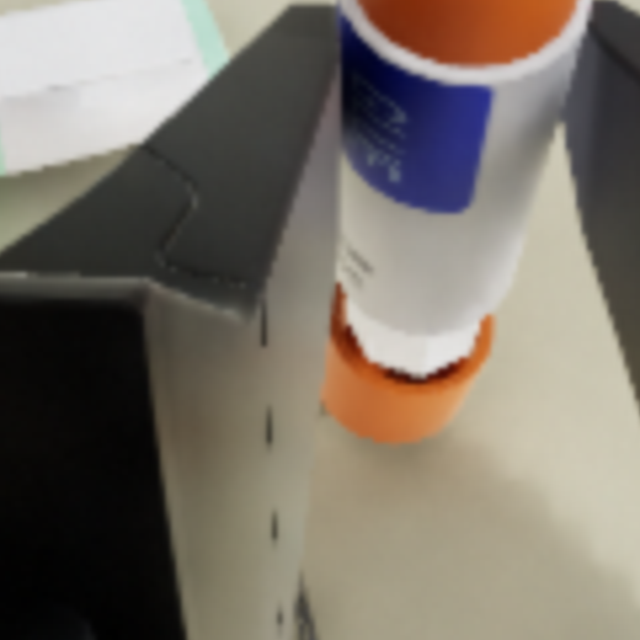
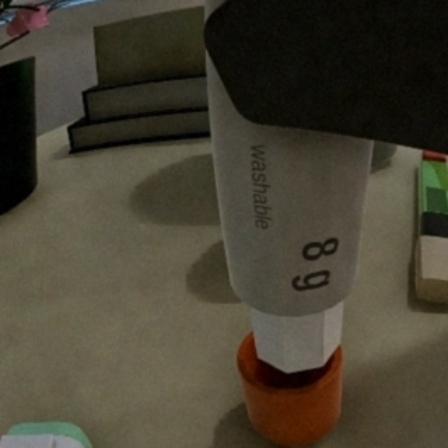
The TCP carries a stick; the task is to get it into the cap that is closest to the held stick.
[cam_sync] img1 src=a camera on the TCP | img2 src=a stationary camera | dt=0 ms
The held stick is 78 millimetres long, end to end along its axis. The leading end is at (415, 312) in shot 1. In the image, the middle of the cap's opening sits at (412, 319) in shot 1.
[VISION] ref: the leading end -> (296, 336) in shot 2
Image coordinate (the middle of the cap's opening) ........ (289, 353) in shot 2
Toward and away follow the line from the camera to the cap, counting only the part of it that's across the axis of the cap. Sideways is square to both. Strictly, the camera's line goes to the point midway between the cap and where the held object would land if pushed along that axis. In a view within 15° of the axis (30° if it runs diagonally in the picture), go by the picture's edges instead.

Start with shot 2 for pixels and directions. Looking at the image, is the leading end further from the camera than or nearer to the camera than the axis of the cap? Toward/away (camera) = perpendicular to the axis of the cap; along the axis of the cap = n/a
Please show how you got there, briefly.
Shot 2: leading end at (296, 336), cap at (289, 353)
Shot 1: leading end at (415, 312), cap at (412, 319)
Let g be the gap along the axis, d the offset away from shot 2's camera, and s the offset to the right in shot 2
s ≈ 1.5 mm
In shot 2 it looks 3.1 mm out along the axis: 0.69 g + 0.72 d - 0.01 s = 3.1
In shot 1 it looks 0.1 mm across the axis (right is positive): 0.78 d + 0.62 s = 0.1
Solving: g = 5.6 mm, d = -1.1 mm
=> Nearer
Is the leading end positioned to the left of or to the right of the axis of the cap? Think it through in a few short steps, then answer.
Leading end at (296, 336), cap at (289, 353)
Gap along the axis ≈ 5.7 mm
Pushed straight in, it lands at (297, 357)
Its miss has a component of 7.7 px to the right
Scale that way ≈ 5.0 px/mm
Offset = 7.7 / 5.0 = 1.5 mm
=> Right
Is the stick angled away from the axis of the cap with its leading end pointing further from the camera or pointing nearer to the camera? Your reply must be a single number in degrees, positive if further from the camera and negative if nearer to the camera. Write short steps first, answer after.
Leading end at (296, 336)
30 mm back along its center line: (292, 197)
If it were straight, that would be at (291, 187)
The difference has a component of 9.6 px nearer to the camera
At about 2.83 px/mm, that's 9.6 / 2.83 = 3.4 mm
Its tail end leans asin(3.4 / 30) = 7° that way, so its leading end points further from the camera
=> 7
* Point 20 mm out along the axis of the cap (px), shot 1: (441, 244)
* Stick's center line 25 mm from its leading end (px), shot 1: (430, 217)
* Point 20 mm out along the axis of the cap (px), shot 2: (284, 270)
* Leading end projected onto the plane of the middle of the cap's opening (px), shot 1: (407, 332)
